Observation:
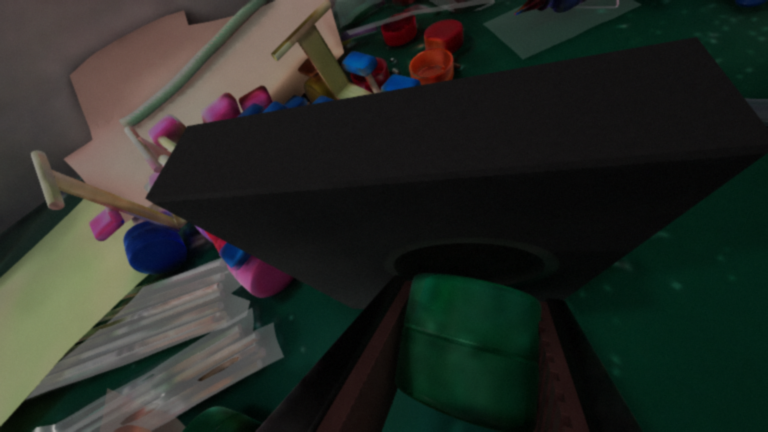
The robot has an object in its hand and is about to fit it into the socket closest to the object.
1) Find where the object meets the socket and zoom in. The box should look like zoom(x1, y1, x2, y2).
zoom(300, 142, 590, 432)
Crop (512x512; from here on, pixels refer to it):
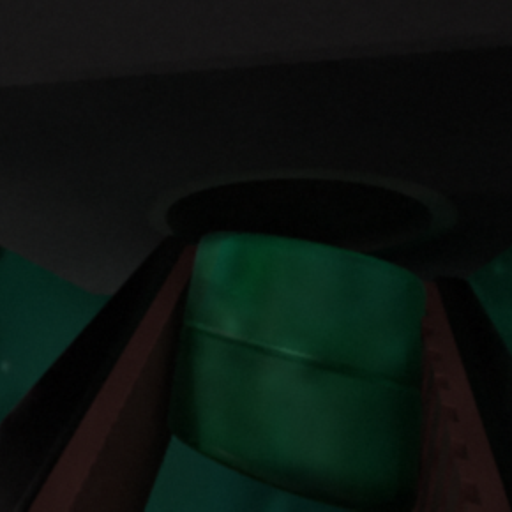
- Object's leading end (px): (304, 258)
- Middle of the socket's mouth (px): (289, 226)
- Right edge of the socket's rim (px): (430, 226)
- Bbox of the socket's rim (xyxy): [165, 178, 432, 257]
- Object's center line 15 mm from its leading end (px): (290, 366)
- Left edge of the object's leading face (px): (202, 237)
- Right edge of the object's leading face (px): (423, 282)
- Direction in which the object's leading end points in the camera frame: [0.24, -0.91, 0.33]
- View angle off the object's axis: 81 degrees
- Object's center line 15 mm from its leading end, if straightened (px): (311, 370)
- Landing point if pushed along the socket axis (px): (303, 231)
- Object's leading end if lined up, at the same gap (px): (291, 253)

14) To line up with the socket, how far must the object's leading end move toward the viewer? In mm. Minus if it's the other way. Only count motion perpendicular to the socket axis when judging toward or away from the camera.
2.6

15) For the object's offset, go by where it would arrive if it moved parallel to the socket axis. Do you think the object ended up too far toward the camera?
No

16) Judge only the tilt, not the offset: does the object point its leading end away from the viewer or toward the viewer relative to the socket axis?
Toward
